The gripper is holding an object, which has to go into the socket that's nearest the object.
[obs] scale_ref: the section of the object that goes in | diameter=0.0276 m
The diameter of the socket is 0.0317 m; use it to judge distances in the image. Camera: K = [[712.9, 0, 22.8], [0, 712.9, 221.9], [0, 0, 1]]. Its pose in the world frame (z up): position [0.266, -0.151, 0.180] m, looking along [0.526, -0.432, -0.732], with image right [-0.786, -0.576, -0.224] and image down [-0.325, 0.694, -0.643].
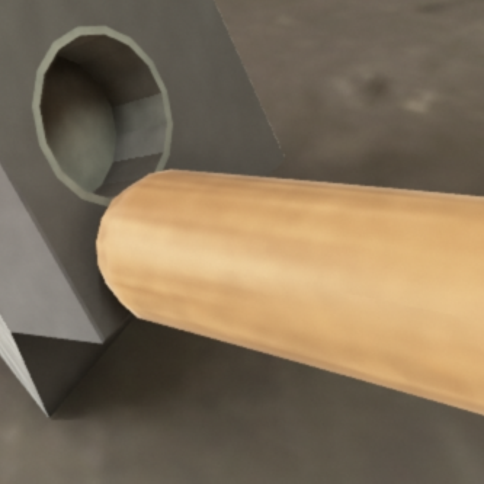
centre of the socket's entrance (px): x=107, y=115
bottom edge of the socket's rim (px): x=120, y=197
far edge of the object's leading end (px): x=179, y=232
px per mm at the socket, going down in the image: 5.1
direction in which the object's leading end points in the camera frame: [-0.59, -0.08, 0.80]
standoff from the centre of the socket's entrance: 4 mm
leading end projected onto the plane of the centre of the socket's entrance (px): x=123, y=243
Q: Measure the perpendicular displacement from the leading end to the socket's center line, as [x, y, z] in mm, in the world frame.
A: [10.4, -15.3, 17.0]
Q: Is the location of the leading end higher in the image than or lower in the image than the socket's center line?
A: lower
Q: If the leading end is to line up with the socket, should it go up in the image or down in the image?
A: up
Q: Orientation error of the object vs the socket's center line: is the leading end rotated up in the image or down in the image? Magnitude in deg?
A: up, 8.3°
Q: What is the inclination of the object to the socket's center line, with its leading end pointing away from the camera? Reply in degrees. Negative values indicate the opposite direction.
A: -1.5
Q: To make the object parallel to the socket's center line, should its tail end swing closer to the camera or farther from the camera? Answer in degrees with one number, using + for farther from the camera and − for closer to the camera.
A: -1.5
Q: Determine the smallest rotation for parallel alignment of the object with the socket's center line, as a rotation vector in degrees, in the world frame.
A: [2, 8, 3]
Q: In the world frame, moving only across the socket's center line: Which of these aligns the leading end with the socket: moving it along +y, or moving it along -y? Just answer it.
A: -y
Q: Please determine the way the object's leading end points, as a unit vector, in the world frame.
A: [0.91, -0.06, -0.40]
